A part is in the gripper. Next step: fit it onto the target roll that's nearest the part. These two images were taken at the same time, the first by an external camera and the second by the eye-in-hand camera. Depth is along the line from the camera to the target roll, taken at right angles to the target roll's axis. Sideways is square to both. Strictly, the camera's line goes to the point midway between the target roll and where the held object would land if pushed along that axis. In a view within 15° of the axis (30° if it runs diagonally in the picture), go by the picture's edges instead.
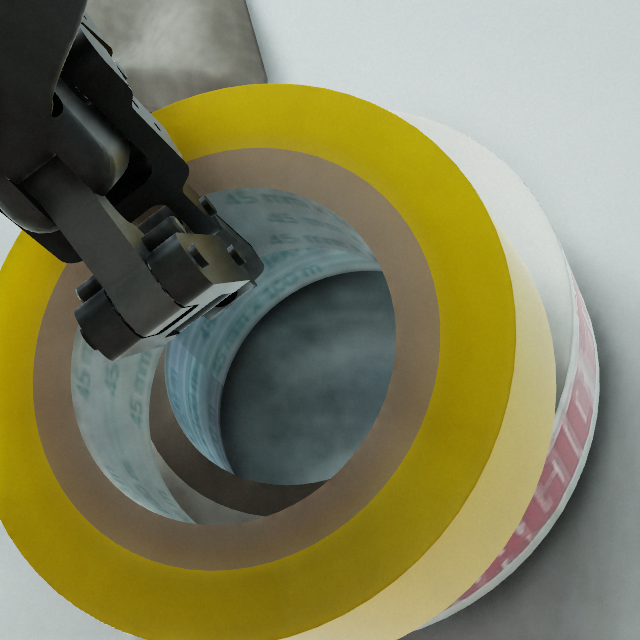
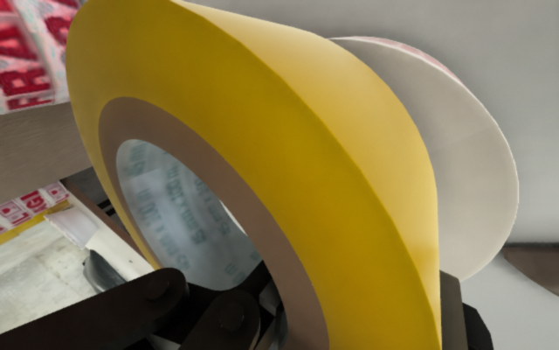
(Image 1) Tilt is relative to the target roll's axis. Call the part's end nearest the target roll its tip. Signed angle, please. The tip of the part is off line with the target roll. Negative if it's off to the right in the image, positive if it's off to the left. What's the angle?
-2°
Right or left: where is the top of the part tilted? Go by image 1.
left
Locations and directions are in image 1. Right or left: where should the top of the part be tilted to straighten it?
right
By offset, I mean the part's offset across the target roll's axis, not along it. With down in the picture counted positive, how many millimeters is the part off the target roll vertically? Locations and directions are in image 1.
22.4 mm
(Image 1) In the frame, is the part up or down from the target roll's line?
It's down from the line in the frame.
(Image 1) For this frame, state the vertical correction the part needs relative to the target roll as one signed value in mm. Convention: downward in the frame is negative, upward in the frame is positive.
+22.4 mm
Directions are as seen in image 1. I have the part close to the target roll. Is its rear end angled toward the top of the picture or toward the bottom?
Bottom
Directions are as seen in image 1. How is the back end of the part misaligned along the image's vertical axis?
Tilted down
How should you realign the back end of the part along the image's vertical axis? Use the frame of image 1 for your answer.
Tilt it up
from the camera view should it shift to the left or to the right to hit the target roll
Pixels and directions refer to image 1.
to the left
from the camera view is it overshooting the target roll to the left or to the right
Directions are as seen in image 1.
to the right
